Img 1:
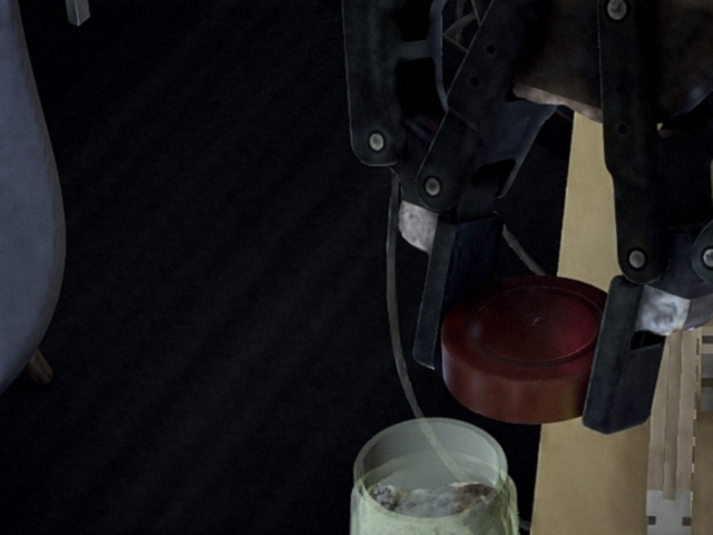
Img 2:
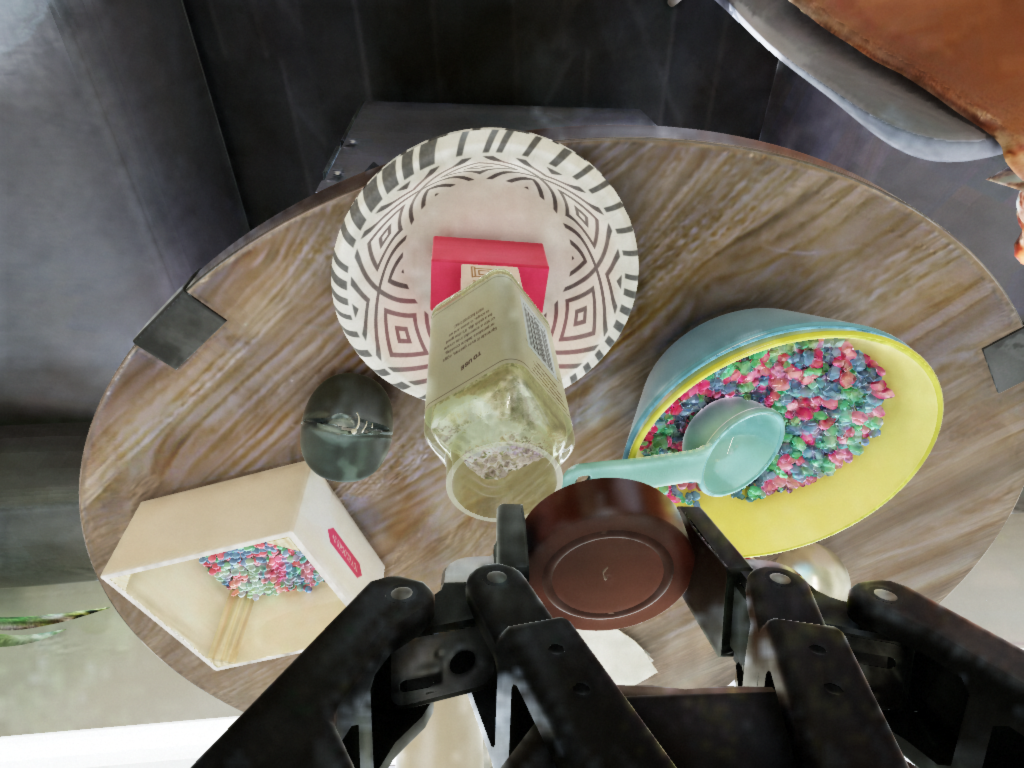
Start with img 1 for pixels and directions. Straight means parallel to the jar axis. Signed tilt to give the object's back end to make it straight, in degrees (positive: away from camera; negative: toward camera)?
-6°

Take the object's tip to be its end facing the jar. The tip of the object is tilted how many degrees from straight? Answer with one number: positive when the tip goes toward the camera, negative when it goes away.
+6°

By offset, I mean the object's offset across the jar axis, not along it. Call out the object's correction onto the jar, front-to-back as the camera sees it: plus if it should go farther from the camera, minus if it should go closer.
+2.6 mm

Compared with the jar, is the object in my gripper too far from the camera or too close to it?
It's too close to the camera.

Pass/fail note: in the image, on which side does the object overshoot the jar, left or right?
Right

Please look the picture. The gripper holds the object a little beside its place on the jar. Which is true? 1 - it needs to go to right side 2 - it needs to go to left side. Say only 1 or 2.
2
